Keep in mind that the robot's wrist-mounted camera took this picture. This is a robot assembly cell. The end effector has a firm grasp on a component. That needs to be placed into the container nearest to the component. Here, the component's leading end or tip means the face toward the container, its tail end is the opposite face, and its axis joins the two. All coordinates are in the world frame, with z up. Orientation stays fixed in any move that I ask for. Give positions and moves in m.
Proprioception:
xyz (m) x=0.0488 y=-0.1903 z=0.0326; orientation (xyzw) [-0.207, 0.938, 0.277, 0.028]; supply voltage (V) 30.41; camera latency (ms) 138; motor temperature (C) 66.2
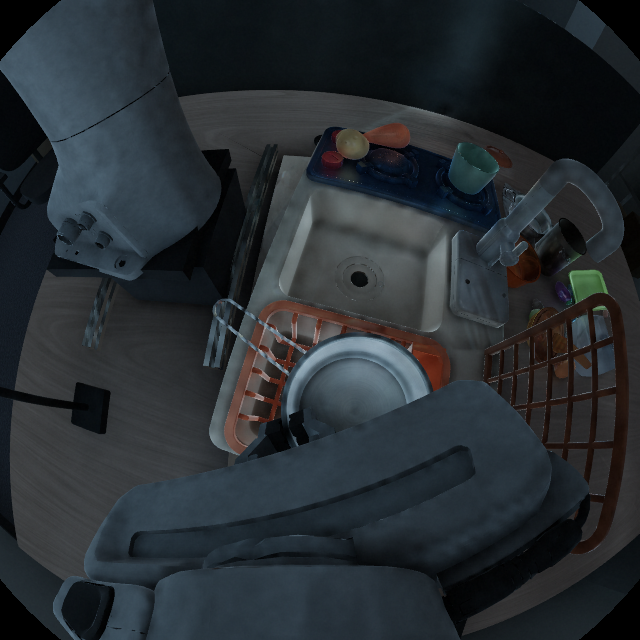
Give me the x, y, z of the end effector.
x=0.0488 y=-0.1903 z=0.0326
